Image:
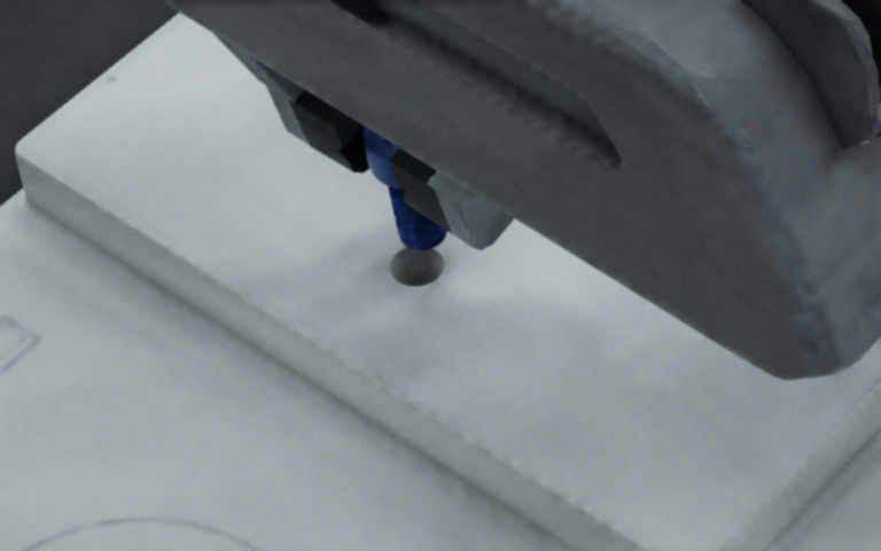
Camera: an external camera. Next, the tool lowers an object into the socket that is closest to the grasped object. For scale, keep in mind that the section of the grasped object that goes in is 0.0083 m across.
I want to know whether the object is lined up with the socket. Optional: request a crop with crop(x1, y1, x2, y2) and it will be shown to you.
crop(360, 190, 480, 310)
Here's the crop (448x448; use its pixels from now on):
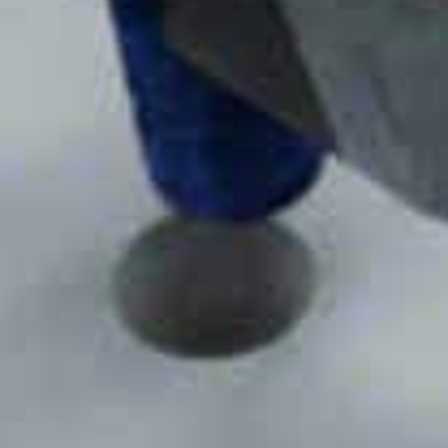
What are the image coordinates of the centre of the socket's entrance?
(213, 281)
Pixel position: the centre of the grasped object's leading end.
(237, 156)
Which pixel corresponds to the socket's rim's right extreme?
(313, 269)
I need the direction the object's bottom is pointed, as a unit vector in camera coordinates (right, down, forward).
[0.11, 0.56, 0.82]
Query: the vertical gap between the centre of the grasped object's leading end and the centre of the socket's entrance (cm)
0.6
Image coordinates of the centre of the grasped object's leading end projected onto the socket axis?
(202, 183)
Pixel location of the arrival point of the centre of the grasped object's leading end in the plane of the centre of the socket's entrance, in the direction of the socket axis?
(248, 254)
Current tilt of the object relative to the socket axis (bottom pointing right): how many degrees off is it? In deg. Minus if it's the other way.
3
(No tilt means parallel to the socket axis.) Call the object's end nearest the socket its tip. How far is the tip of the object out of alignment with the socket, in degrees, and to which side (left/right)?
3 degrees, right
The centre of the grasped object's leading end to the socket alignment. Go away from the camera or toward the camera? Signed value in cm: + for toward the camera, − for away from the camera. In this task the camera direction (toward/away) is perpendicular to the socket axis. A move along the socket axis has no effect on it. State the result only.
0.1
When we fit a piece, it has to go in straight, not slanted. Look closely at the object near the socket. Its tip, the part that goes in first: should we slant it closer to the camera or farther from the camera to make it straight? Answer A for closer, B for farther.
A
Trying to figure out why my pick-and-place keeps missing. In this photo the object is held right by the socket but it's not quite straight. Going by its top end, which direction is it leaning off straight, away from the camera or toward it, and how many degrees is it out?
Toward the camera, 7°
